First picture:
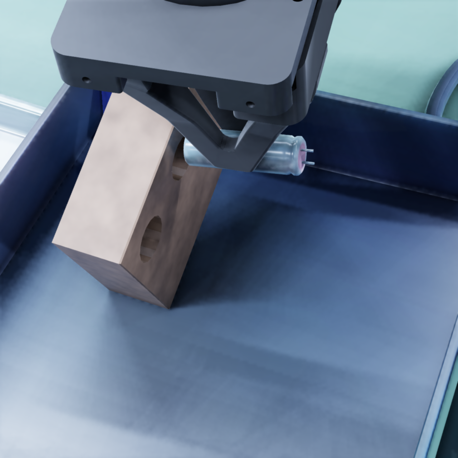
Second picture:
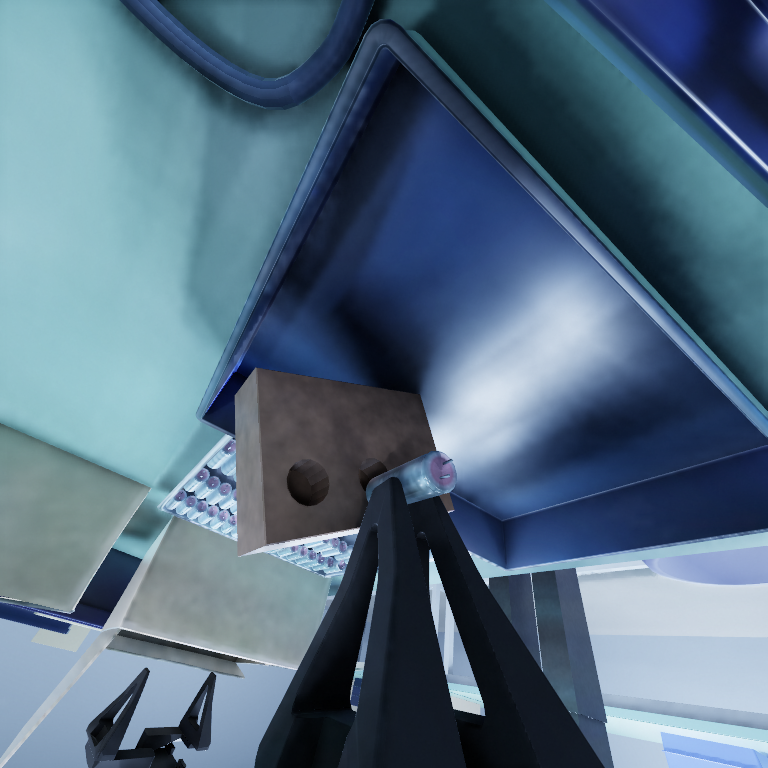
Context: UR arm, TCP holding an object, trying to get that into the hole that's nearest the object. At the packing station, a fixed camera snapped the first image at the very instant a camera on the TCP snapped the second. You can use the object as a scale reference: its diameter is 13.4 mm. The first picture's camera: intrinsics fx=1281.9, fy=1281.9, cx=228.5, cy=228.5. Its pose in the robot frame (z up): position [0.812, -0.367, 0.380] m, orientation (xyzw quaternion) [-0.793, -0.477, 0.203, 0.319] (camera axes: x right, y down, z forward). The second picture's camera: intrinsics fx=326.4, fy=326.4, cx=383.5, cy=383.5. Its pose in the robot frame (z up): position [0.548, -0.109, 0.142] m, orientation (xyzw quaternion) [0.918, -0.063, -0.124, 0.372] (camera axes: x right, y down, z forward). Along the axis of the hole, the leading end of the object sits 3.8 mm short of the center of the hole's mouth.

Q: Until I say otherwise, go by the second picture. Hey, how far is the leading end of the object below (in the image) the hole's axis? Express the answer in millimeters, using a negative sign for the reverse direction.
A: 6.8
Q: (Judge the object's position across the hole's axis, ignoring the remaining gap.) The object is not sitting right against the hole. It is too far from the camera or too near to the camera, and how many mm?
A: Too near to the camera, by 4.4 mm.
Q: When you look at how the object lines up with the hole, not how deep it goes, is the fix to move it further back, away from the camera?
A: Yes
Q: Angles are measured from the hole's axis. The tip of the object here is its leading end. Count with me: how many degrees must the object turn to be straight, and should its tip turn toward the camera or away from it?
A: 10 degrees, toward the camera.
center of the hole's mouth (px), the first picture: [182, 157]
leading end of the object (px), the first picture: [189, 146]
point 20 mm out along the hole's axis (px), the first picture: [234, 172]
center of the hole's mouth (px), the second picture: [375, 477]
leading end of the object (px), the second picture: [379, 493]
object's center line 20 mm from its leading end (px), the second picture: [406, 483]
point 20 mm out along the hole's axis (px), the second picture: [405, 462]
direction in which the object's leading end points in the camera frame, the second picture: [-0.50, 0.43, 0.75]
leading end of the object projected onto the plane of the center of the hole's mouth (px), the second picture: [373, 496]
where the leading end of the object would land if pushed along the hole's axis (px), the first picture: [179, 143]
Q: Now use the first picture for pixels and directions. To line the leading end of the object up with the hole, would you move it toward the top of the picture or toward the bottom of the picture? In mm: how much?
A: 4.6 mm down
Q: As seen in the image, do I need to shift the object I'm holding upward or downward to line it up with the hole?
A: downward
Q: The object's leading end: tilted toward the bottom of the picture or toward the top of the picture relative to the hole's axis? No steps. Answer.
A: down
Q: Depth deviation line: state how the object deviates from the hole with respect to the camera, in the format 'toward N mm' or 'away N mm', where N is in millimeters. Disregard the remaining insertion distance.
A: toward 6.7 mm
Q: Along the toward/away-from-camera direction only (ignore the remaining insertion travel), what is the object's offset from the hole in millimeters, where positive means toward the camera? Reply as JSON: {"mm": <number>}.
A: {"mm": 6.7}
